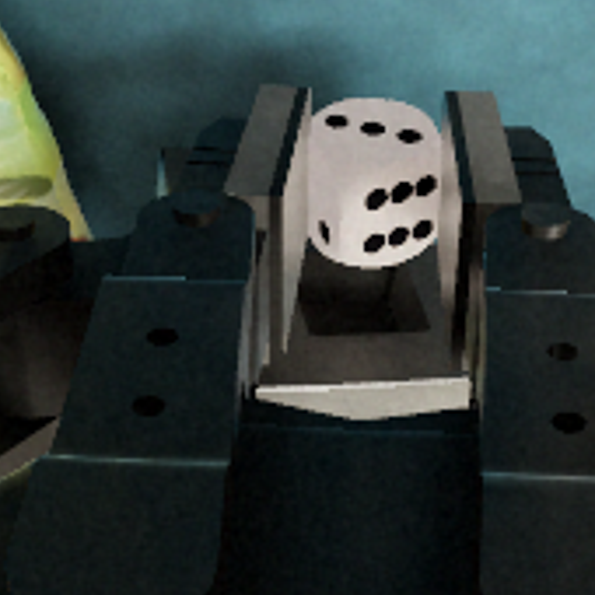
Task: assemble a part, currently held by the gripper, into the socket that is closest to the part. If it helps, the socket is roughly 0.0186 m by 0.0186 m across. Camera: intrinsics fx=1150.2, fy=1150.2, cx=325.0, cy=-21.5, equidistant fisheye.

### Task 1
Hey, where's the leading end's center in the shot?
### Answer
(368, 231)

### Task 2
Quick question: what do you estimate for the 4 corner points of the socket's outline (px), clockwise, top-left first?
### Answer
(285, 252), (400, 250), (432, 331), (308, 336)

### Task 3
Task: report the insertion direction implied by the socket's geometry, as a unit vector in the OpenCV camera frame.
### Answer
[-0.15, 0.89, 0.43]

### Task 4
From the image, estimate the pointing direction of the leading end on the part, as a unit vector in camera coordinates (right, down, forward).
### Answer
[-0.01, 0.91, 0.42]

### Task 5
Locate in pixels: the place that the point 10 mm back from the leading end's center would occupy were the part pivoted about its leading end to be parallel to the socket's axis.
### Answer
(380, 176)

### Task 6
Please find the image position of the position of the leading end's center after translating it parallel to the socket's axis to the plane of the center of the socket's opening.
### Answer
(357, 281)

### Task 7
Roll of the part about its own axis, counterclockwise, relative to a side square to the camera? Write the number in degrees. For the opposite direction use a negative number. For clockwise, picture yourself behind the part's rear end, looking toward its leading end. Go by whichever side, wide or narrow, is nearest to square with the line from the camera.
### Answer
28.1

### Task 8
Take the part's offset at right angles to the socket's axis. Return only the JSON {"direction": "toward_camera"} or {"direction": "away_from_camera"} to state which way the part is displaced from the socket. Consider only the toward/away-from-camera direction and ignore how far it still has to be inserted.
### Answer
{"direction": "away_from_camera"}

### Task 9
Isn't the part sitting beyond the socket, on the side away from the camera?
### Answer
Yes

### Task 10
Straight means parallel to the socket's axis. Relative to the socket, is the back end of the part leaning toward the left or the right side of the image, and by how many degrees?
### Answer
Toward the left side, 7.9 degrees

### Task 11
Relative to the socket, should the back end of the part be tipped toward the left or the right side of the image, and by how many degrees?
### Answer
Toward the right side, 7.9 degrees

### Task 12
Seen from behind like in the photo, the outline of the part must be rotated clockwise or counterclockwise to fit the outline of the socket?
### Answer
clockwise

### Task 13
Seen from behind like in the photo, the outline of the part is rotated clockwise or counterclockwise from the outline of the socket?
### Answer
counterclockwise

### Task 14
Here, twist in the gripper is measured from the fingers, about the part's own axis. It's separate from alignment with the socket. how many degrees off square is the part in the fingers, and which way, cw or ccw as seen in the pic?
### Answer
28.3° ccw

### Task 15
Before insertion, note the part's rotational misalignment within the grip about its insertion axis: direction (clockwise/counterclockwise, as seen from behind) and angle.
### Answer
Counterclockwise, 28.3°
